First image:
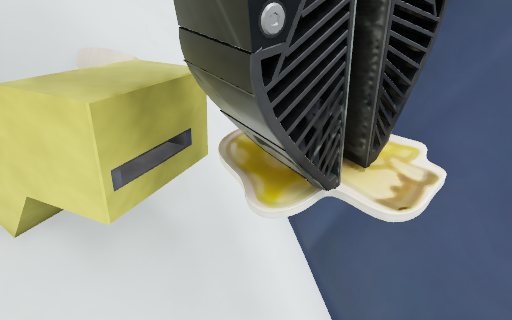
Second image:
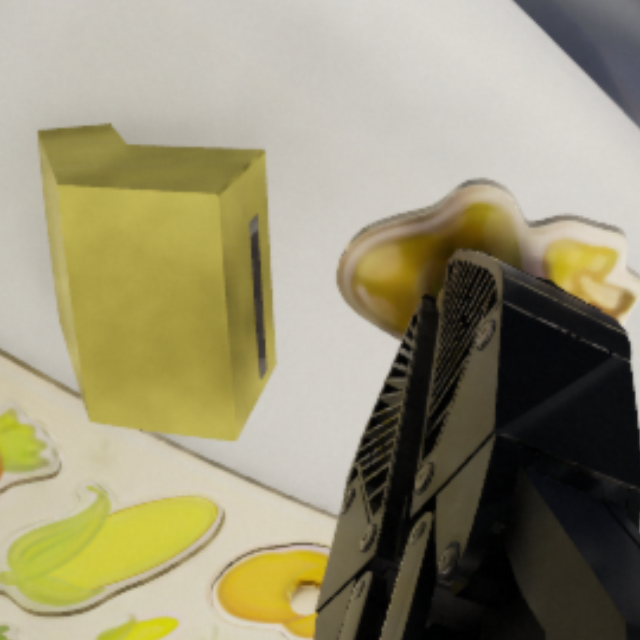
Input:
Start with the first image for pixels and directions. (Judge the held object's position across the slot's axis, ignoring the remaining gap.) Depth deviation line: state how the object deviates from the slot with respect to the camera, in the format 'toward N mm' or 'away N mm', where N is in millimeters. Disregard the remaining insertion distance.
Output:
away 5.9 mm
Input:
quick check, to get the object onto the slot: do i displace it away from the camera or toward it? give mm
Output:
toward the camera, 5.9 mm
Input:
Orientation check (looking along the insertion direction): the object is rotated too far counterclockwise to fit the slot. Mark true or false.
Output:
True
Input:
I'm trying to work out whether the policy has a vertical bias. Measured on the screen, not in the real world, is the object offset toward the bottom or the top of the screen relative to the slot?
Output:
Top
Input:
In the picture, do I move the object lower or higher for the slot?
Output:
Move it lower in the picture.
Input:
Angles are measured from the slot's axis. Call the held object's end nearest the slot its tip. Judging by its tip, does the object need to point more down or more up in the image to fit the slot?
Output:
up
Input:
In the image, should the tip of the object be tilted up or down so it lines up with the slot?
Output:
up
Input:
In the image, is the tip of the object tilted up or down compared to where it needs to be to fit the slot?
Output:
down
